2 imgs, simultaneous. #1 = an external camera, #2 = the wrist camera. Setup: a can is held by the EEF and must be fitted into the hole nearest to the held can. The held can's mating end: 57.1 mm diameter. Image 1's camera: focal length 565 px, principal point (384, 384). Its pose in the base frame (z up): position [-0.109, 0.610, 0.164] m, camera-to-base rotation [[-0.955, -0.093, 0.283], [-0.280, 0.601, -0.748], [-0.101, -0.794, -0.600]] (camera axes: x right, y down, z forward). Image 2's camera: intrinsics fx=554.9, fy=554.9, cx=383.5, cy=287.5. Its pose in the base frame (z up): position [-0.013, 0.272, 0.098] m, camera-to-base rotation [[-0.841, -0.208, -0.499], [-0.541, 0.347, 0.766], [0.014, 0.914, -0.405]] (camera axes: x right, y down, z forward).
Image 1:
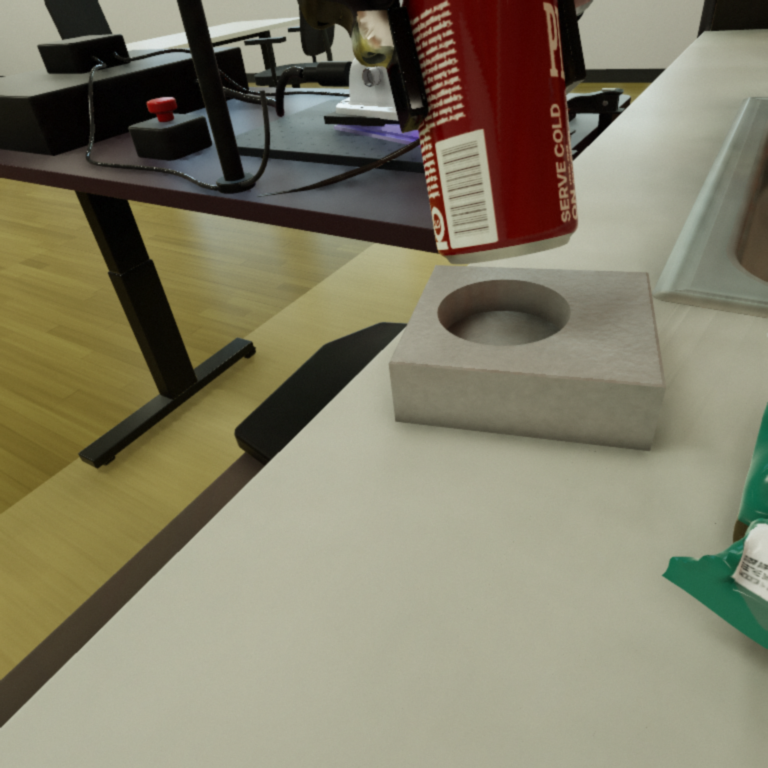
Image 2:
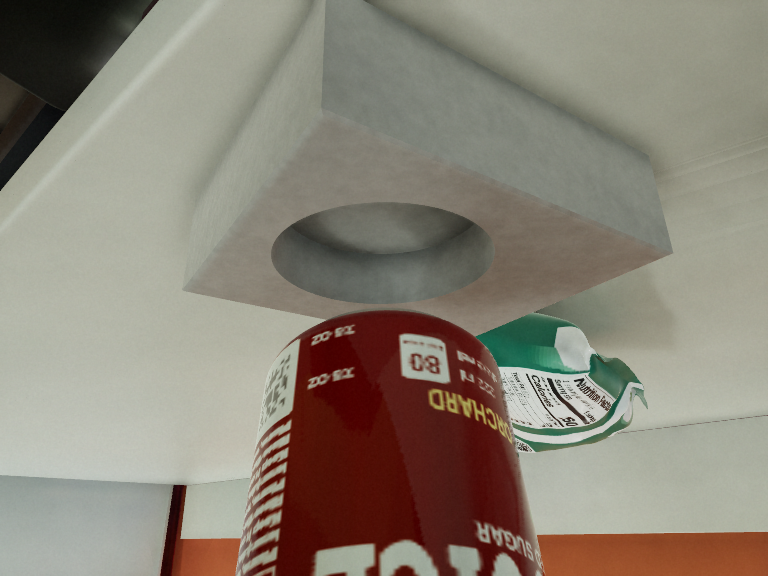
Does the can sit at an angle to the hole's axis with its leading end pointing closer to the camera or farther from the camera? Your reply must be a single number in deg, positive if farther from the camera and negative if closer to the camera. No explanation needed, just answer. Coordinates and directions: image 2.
22

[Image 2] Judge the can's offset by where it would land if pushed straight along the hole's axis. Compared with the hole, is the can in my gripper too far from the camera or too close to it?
It's too far from the camera.

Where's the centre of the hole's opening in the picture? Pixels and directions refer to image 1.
(502, 309)

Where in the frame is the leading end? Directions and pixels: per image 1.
(507, 253)

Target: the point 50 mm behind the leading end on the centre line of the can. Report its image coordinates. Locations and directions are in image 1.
(491, 125)

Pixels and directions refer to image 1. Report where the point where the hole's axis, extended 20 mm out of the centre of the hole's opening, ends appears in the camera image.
(503, 269)

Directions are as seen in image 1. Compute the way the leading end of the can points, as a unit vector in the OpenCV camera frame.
[0.18, 0.95, 0.26]

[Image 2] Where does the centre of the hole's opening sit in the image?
(383, 262)

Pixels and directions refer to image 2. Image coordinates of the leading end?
(383, 372)

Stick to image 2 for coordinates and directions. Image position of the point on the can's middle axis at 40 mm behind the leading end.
(388, 532)

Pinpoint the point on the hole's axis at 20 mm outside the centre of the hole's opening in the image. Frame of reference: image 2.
(384, 333)

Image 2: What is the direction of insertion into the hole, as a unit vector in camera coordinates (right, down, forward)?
[-0.01, -0.91, 0.40]

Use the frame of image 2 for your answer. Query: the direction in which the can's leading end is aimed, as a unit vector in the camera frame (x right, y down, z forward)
[-0.03, -0.69, 0.72]

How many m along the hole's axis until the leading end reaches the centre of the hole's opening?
0.0290 m

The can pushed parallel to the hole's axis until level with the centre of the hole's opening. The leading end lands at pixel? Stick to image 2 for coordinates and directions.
(381, 269)

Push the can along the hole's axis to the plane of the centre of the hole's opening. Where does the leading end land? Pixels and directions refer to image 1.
(505, 314)

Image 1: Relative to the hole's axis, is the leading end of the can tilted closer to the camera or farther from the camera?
Closer

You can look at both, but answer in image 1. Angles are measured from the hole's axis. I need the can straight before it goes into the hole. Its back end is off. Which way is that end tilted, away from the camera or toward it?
Away from the camera.
